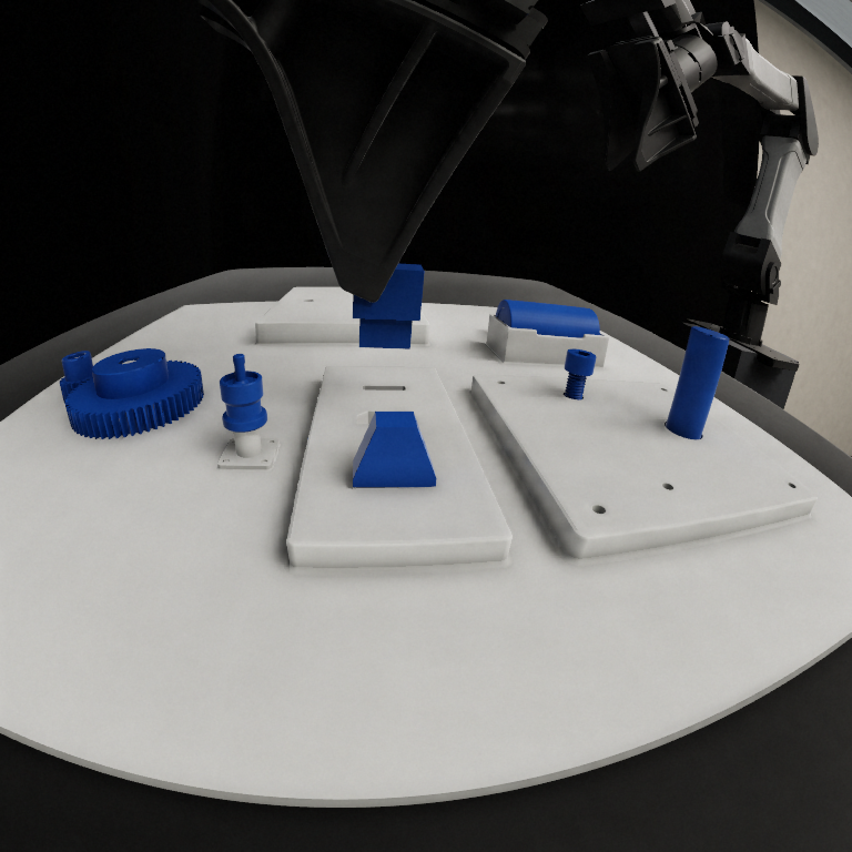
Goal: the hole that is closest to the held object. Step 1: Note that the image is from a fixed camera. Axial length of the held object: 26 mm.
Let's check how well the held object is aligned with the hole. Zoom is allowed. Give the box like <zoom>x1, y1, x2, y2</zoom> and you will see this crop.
<zoom>320, 250, 530, 460</zoom>
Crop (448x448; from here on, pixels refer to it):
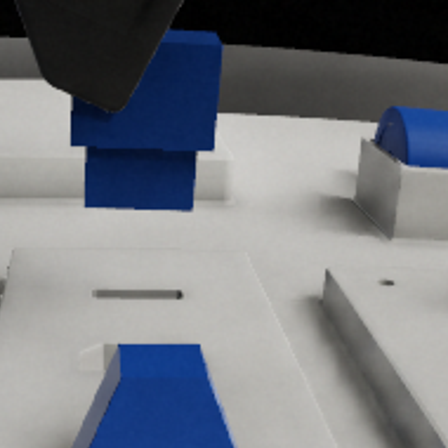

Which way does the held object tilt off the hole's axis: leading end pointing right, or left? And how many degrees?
left, 1°

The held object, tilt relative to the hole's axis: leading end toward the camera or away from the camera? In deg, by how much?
away, 4°

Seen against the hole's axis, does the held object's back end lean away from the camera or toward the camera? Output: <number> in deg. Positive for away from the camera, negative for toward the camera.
-4

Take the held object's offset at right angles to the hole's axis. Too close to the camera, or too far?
Too far.

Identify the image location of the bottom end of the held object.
[138, 200]

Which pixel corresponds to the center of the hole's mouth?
[139, 356]

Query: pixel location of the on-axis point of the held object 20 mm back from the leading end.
[145, 75]

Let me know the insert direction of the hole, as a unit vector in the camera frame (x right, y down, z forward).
[-0.07, 0.90, 0.44]

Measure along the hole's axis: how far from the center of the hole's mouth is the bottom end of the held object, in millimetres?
23.1 mm

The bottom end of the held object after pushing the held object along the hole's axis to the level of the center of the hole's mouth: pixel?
[133, 336]
